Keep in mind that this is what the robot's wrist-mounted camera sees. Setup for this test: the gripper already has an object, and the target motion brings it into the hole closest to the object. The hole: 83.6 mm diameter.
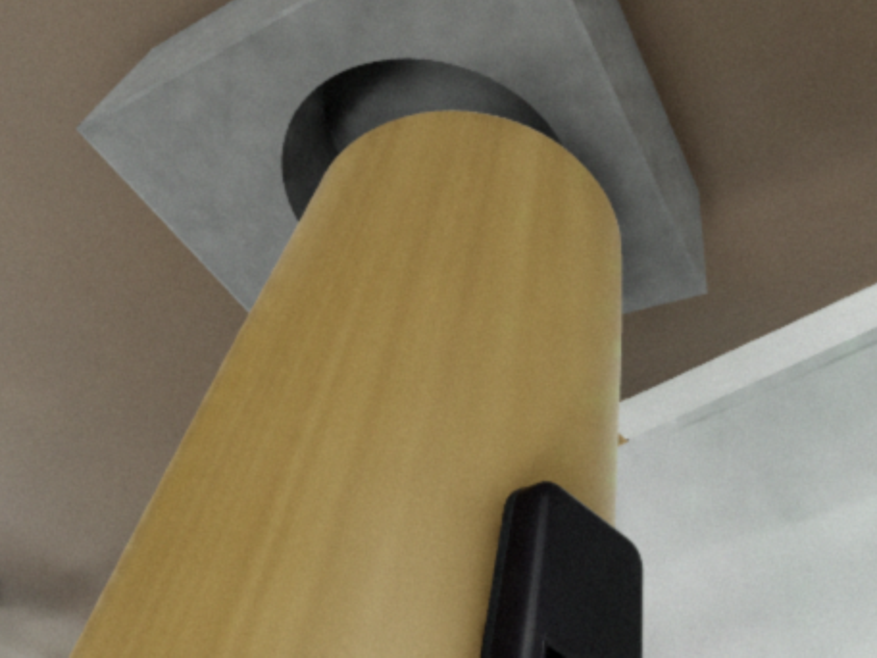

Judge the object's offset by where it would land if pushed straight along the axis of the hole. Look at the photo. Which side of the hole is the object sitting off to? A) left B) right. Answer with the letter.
B
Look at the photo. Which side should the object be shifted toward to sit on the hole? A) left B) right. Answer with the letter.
A
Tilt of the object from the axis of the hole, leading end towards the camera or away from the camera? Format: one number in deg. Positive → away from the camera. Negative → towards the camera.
+3
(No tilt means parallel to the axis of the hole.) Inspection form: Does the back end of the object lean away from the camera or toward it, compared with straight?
The back end leans 3° toward the camera.
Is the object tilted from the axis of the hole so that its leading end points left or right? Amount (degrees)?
0°
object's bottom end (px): (463, 245)
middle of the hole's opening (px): (424, 198)
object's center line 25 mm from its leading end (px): (447, 308)
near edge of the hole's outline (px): (459, 66)
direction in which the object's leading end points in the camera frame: [0.19, -0.65, 0.74]
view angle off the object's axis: 39°
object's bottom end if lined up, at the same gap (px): (413, 232)
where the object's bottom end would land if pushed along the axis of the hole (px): (472, 210)
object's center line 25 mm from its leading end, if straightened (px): (445, 312)
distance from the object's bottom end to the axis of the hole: 13.6 mm
